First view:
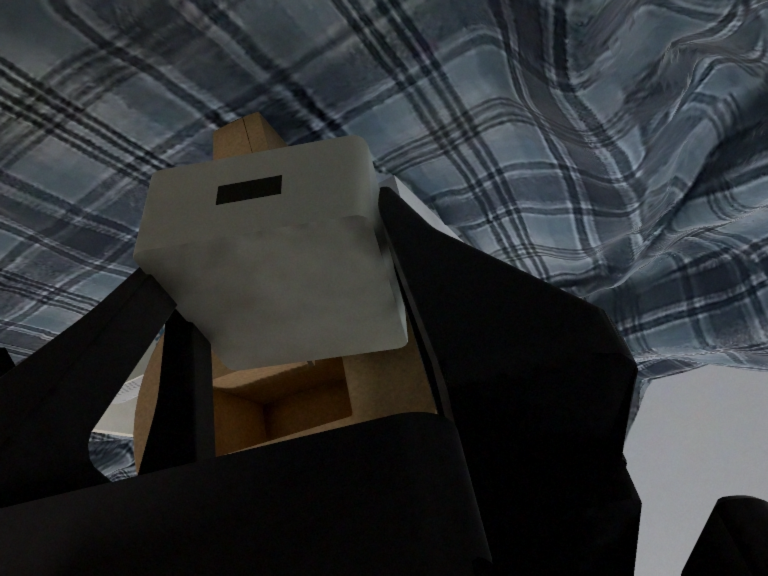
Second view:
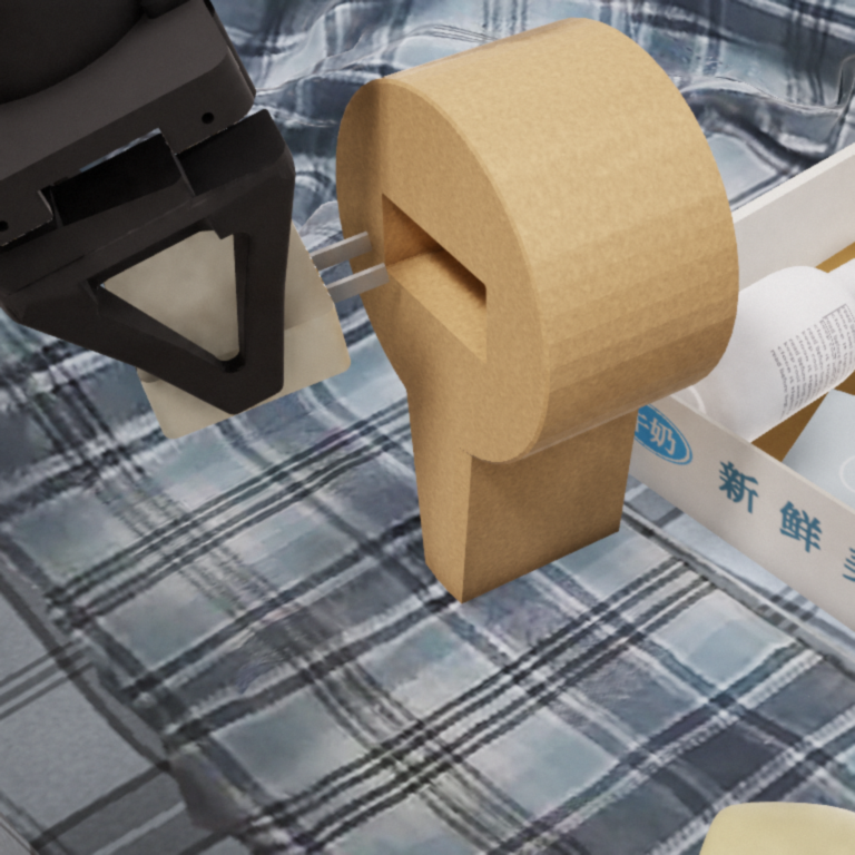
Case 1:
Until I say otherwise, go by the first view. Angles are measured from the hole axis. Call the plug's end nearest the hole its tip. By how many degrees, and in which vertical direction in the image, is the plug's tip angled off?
16° down
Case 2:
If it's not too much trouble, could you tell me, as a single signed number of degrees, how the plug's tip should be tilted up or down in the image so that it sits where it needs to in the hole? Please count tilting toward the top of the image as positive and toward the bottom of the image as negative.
+16°
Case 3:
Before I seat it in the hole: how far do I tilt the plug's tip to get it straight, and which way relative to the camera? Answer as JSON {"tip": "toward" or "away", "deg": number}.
{"tip": "toward", "deg": 3}
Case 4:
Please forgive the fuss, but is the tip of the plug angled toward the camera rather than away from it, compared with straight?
No
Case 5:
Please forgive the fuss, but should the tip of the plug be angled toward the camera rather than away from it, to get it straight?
Yes
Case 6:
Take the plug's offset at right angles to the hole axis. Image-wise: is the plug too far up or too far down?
Too far up
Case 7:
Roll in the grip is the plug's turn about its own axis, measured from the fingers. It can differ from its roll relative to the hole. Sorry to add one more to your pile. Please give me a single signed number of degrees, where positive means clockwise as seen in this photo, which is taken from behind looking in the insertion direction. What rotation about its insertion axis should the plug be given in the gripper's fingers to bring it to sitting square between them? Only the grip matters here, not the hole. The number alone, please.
-7
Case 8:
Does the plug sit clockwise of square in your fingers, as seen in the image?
Yes
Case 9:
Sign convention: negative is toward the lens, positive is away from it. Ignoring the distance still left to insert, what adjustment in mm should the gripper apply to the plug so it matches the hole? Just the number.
14
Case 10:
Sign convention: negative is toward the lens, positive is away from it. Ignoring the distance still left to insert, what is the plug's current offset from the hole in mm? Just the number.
-14
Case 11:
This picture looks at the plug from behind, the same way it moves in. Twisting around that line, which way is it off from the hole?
Clockwise.
